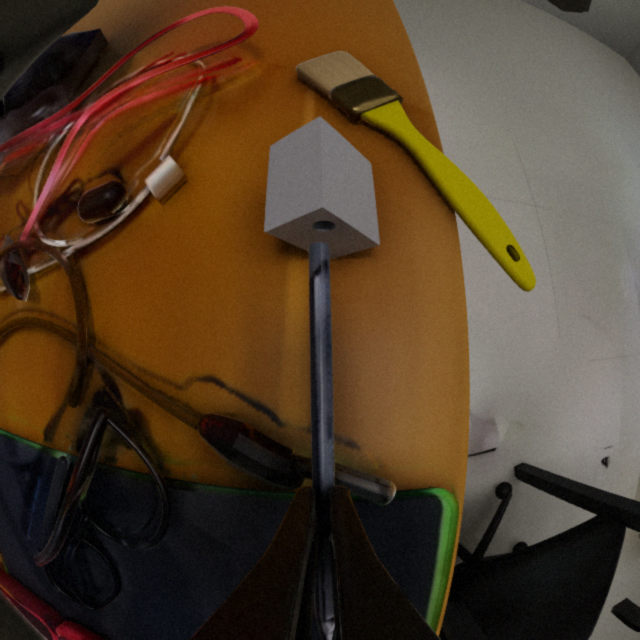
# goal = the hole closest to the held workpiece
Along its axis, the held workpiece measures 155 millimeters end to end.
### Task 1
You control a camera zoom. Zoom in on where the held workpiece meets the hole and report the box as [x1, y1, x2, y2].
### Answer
[250, 200, 390, 340]
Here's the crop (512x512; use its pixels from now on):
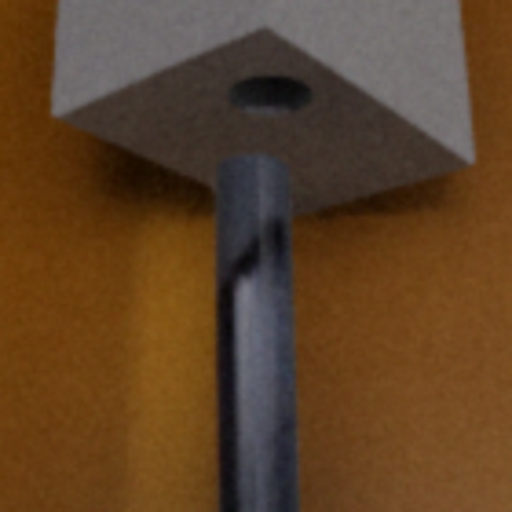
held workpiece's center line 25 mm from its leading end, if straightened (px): [256, 432]
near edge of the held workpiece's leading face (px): [251, 154]
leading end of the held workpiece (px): [252, 170]
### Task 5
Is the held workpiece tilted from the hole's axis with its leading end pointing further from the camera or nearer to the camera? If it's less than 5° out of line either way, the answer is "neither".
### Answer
neither
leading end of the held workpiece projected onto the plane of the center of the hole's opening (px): [250, 79]
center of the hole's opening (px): [270, 96]
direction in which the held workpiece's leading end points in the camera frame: [-0.02, -0.98, 0.19]
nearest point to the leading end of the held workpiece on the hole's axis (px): [272, 185]
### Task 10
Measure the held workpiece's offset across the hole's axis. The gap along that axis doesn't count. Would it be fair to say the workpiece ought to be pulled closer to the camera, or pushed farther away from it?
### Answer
pushed
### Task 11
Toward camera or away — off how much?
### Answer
4 mm toward the camera.
